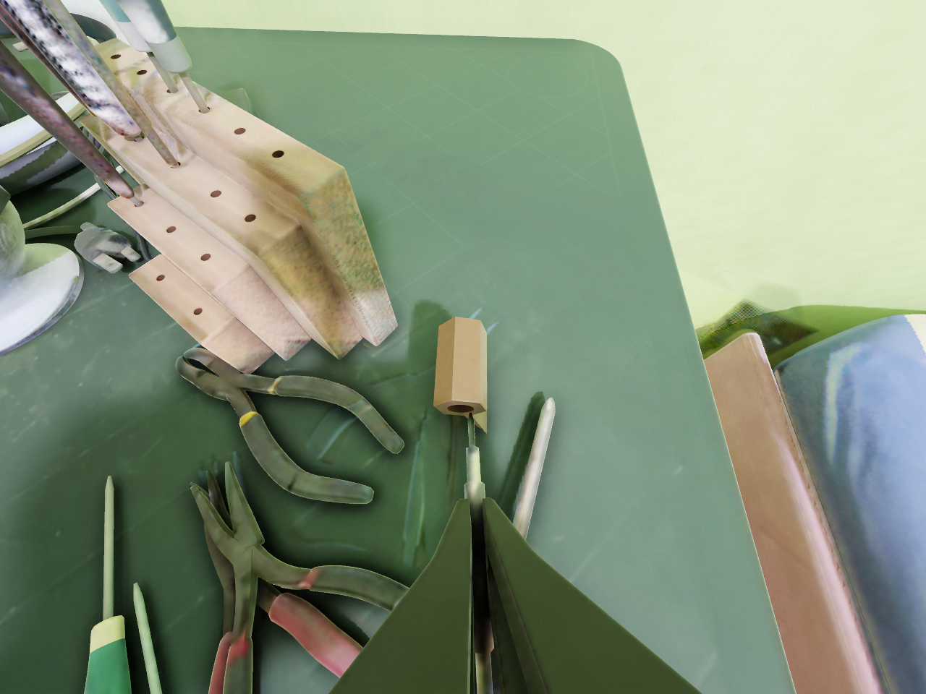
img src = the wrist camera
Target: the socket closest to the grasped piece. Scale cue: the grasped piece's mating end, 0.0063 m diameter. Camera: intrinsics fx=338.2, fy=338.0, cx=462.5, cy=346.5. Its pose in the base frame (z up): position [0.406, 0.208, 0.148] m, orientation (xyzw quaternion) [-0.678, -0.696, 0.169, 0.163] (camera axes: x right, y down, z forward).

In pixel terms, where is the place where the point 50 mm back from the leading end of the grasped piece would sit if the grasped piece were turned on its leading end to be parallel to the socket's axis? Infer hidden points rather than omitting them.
(467, 588)

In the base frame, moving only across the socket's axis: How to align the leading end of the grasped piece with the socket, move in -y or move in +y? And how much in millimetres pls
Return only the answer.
-y, 3.4 mm

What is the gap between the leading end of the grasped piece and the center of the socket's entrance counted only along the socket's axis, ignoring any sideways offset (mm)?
0.4 mm

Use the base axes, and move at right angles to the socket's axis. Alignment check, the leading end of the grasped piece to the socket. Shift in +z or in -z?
+z

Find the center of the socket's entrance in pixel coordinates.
(460, 408)

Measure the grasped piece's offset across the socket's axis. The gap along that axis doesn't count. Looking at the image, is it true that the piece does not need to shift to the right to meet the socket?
Yes

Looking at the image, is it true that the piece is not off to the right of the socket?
No

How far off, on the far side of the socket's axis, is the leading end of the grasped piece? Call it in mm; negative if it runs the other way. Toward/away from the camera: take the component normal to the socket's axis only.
3.1

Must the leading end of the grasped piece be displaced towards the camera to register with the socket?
Yes

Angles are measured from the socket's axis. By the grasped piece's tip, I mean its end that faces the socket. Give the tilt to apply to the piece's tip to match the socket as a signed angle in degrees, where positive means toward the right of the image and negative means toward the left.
+4°

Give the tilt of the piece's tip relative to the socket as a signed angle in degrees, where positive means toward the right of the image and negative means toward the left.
-4°

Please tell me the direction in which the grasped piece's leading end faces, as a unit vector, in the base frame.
[-1.00, -0.07, -0.03]

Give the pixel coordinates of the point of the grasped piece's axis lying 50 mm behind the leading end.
(479, 589)

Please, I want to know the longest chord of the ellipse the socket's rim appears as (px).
27 px

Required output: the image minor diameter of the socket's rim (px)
8 px

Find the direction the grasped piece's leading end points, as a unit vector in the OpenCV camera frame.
[-0.04, -0.88, 0.48]

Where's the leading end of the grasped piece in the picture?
(470, 412)

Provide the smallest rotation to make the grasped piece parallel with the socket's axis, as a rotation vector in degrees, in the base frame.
[0, 2, -4]

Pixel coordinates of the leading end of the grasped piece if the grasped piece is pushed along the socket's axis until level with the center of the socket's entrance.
(470, 411)

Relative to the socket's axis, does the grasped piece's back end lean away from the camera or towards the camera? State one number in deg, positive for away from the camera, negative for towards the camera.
-2

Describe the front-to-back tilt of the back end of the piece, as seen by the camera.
Leaning toward the camera
